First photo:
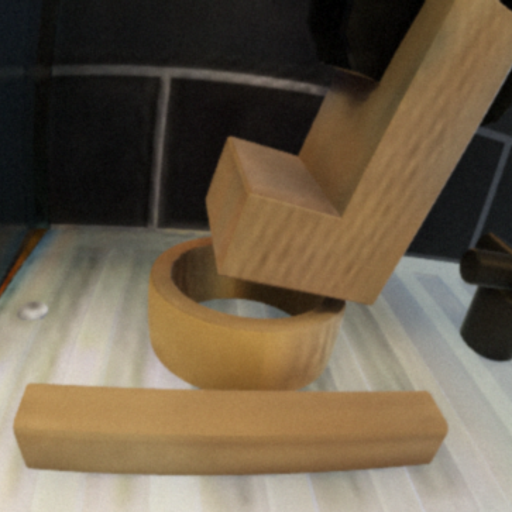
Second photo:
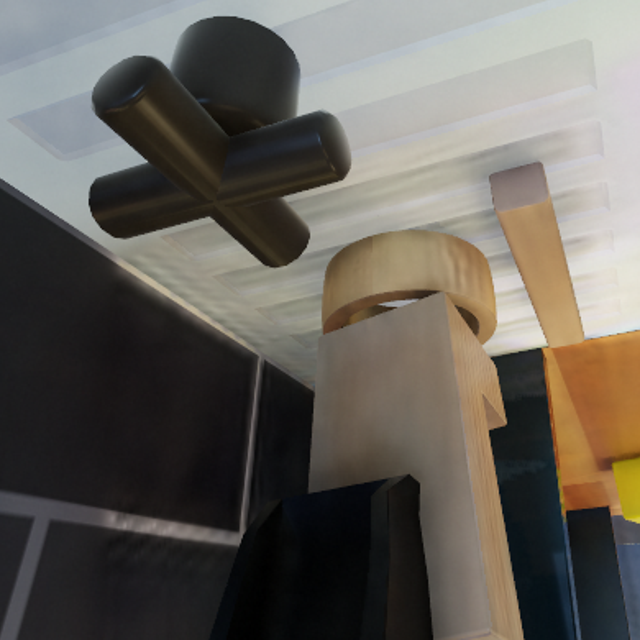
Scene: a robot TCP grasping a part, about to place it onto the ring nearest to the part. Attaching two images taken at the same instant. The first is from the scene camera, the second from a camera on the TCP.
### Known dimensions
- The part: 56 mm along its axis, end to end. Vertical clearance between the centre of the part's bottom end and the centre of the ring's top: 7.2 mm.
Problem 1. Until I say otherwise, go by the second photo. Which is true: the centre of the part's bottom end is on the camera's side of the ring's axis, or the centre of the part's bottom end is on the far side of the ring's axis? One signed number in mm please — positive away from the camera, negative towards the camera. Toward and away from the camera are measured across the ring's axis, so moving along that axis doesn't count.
-5.7
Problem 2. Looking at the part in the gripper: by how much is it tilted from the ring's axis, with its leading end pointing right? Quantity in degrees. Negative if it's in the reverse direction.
-1.4
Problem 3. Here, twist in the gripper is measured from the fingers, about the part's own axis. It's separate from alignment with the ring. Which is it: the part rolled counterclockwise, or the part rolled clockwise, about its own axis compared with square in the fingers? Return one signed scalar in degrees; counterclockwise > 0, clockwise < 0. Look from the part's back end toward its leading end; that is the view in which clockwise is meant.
0.2
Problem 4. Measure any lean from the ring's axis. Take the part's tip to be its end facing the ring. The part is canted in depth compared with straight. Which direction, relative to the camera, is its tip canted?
Away from the camera
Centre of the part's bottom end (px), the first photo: x=283, y=249
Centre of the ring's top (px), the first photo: x=249, y=276
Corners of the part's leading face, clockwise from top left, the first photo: x=204, y=200, x=328, y=231, x=373, y=307, x=217, y=277
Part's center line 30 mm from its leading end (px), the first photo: x=351, y=105
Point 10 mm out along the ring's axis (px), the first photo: x=257, y=230
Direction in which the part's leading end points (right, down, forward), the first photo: [-0.40, 0.73, 0.55]
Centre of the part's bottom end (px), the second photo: x=411, y=351
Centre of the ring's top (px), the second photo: x=410, y=331
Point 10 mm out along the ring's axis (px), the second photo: x=412, y=373
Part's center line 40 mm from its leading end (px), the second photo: x=426, y=551
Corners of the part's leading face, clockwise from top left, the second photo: x=317, y=335, x=444, y=288, x=496, y=365, x=385, y=401
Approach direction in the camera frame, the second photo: [-0.06, -0.83, 0.55]
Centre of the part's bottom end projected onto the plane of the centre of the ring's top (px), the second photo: x=410, y=320
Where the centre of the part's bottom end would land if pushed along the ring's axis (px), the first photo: x=277, y=282
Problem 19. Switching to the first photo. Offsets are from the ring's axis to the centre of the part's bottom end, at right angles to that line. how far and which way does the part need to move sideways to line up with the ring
5.6 mm left
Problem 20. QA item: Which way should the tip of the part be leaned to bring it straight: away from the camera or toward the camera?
The tip should be leaned 3.0° toward the camera.
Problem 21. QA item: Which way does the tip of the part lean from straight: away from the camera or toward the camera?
The tip leans 3.0° away from the camera.
